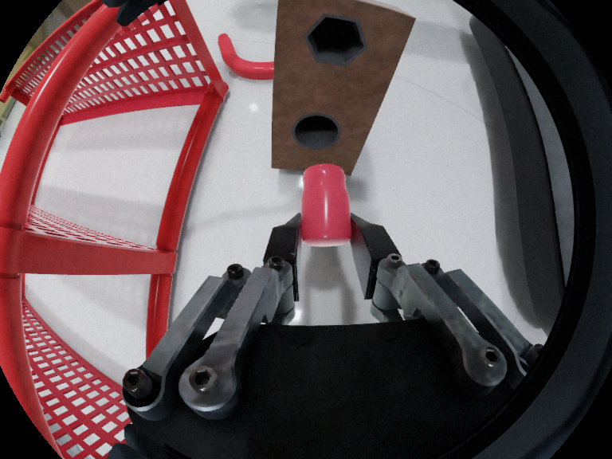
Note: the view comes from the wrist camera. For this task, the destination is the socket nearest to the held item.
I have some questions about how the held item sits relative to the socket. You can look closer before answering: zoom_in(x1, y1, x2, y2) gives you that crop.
zoom_in(250, 90, 430, 270)
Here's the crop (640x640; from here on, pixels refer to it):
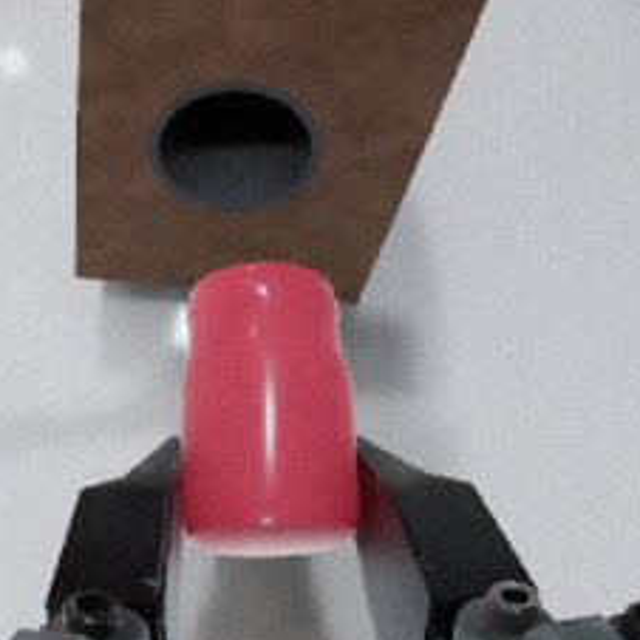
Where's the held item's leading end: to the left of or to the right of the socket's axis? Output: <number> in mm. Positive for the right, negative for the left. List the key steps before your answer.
Leading end at (261, 295), socket at (235, 151)
Gap along the axis ≈ 33.7 mm
Pushed straight in, it lands at (256, 163)
Its miss has a component of 20.2 px to the right
Scale that way ≈ 5.26 px/mm
Offset = 20.2 / 5.26 = 3.8 mm
=> +3.8
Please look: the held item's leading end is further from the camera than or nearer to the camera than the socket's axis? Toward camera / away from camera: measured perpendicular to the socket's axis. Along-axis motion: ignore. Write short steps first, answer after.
Leading end at (261, 295), socket at (235, 151)
Gap along the axis ≈ 33.7 mm
Pushed straight in, it lands at (256, 163)
Its miss has a component of 12.3 px further from the camera
Scale that way ≈ 3.9 px/mm
Offset = 12.3 / 3.9 = 3.2 mm
=> further
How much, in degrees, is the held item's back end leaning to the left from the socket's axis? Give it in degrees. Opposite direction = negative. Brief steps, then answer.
Leading end at (261, 295)
30 mm back along its center line: (270, 470)
If it were straight, that would be at (266, 452)
The difference has a component of 4.6 px to the right
At about 6.62 px/mm, that's 4.6 / 6.62 = 0.7 mm
Its back end leans asin(0.7 / 30) = 1° that way, so its leading end points to the left
=> -1
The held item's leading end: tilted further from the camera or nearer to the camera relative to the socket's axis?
nearer
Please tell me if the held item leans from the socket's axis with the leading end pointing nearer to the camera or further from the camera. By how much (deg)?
nearer, 14 degrees
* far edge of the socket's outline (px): (237, 205)
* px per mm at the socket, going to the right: 5.3
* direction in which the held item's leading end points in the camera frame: [-0.02, -0.98, 0.21]
